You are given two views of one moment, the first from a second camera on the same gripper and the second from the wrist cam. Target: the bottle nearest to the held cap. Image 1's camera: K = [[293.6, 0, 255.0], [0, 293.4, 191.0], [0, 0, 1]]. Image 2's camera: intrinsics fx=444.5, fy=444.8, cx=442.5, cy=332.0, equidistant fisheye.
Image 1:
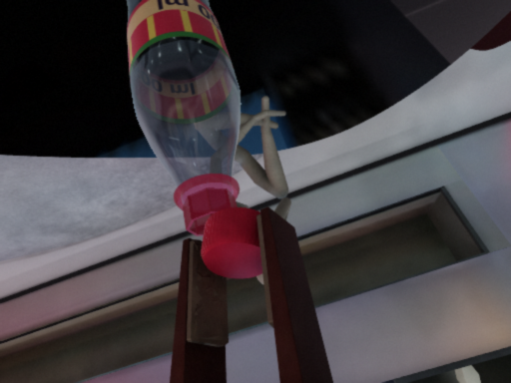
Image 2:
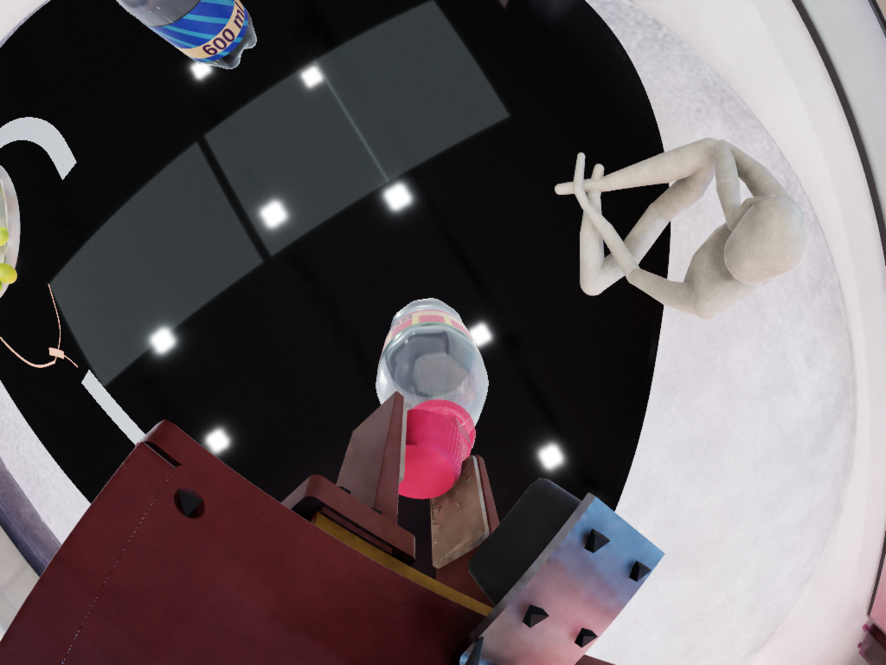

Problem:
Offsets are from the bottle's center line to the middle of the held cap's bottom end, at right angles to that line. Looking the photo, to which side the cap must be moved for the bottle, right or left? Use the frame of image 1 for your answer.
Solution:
Left
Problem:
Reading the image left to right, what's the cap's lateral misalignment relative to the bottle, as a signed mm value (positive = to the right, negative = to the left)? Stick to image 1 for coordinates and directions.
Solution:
+10.7 mm
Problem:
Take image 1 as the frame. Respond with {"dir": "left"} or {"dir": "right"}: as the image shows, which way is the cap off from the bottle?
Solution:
{"dir": "right"}
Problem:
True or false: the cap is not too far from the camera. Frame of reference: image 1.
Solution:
True
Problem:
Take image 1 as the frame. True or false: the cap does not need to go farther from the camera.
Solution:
False
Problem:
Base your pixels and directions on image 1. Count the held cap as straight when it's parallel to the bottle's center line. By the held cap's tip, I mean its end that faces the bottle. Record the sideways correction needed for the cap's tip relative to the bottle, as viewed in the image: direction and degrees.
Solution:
Left, 14.2°
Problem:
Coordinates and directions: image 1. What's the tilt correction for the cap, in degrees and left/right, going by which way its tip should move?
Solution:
14.2° left
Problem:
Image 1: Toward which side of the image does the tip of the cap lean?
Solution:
Right
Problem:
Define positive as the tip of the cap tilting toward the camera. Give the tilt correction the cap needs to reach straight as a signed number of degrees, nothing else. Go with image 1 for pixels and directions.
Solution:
14.5
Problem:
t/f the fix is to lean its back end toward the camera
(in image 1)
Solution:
false
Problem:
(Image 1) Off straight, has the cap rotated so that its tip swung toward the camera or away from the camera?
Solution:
Away from the camera
